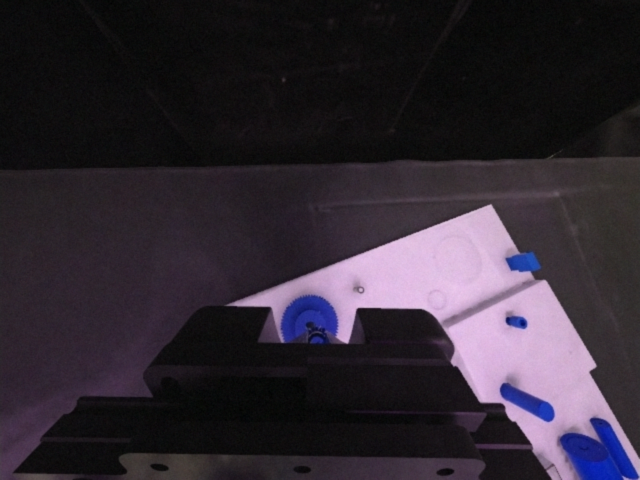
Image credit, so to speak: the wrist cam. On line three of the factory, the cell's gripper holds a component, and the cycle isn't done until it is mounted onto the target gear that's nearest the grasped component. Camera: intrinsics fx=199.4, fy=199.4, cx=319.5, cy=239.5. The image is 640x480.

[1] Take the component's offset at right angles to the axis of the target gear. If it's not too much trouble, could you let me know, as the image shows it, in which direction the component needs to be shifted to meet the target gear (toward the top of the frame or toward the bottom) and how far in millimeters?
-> Toward the top of the frame, 3.8 mm
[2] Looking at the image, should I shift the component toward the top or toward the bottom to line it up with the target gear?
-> Shift it toward the top of the image.
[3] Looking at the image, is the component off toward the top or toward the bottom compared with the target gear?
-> It's off toward the bottom of the image.
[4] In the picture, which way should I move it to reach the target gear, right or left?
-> left
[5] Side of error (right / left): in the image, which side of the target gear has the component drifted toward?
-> Right
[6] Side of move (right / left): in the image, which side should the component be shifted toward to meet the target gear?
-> Left
